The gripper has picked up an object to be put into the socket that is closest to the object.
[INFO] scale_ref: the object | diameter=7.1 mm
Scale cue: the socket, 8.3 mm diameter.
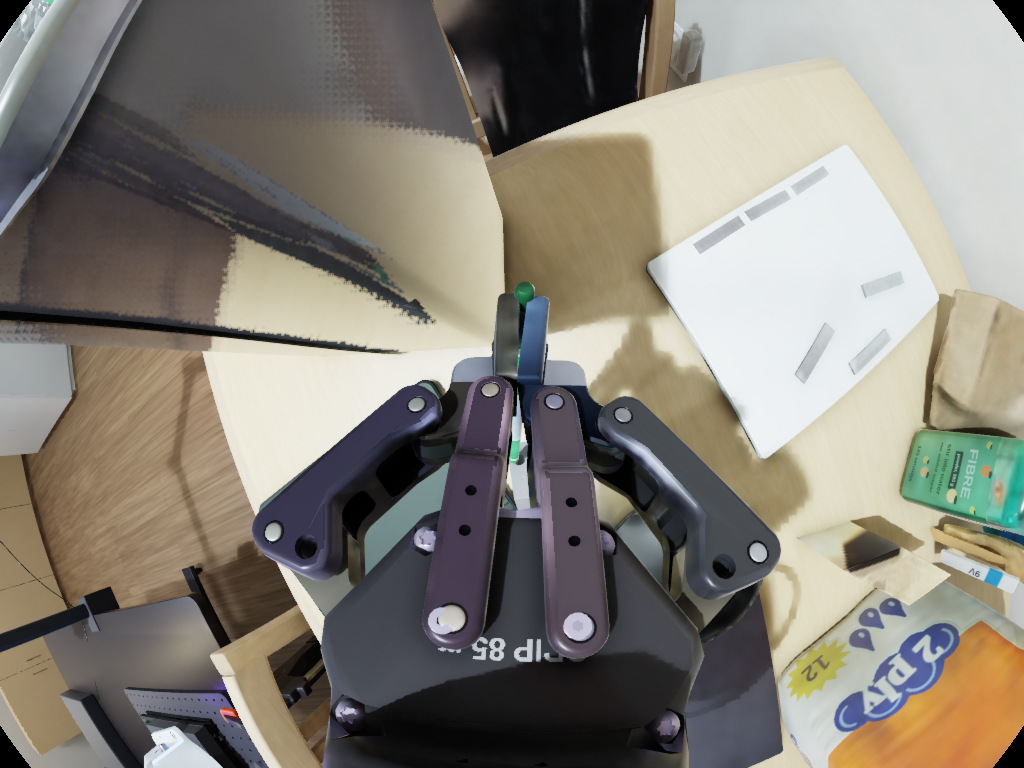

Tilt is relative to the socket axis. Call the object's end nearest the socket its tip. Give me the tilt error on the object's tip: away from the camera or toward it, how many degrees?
Away from the camera, 7°
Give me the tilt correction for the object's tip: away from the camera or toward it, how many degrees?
Toward the camera, 7°
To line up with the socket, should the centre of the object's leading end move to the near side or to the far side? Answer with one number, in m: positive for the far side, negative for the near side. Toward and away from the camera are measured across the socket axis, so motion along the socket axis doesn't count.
0.003
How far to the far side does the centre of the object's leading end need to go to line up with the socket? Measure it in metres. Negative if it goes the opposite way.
0.003
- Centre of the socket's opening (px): [519, 459]
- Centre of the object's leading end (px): [513, 463]
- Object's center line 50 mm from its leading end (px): [514, 439]
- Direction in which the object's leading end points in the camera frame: [-0.02, 0.47, 0.88]
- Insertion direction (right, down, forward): [0.11, 0.55, 0.83]
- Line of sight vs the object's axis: 17°
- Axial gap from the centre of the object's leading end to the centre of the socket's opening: 0.003 m
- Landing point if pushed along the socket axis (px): [513, 465]
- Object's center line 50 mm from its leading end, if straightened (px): [504, 432]
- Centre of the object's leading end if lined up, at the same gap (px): [518, 458]
